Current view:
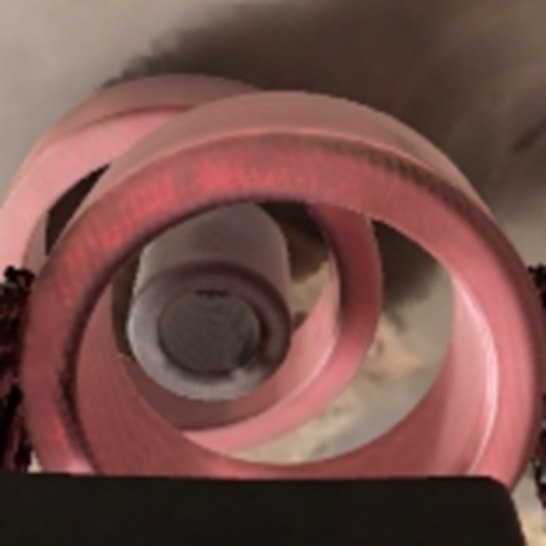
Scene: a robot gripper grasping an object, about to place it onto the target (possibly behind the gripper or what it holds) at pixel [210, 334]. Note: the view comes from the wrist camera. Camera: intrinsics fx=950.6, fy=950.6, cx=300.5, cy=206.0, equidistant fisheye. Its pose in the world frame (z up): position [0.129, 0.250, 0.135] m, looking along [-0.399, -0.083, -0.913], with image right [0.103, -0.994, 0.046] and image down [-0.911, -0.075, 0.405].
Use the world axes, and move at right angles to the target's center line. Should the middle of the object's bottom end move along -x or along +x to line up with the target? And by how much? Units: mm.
-x, 11 mm
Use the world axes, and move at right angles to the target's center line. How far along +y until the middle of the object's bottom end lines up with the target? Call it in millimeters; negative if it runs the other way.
11
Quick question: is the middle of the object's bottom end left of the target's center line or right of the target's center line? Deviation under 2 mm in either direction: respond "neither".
Right
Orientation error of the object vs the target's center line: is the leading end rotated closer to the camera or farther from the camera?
Farther
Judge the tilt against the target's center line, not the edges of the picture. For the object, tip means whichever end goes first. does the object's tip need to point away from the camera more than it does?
no
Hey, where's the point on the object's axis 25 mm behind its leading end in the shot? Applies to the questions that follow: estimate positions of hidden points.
(284, 389)
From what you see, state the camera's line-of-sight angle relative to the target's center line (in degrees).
32°
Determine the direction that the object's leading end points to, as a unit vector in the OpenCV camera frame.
[-0.03, -0.29, 0.96]
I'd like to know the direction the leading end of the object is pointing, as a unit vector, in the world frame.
[-0.12, -0.03, -0.99]
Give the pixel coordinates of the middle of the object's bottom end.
(282, 314)
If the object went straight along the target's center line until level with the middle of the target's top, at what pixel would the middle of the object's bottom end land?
(281, 284)
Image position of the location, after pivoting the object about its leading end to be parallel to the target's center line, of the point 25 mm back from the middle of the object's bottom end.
(288, 409)
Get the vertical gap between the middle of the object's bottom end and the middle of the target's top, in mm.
10 mm
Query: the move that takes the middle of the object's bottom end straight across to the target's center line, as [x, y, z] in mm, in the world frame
[-10.6, 11.0, 0.0]
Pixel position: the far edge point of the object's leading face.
(277, 501)
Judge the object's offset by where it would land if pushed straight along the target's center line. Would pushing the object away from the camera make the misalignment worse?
No
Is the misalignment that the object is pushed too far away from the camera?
No
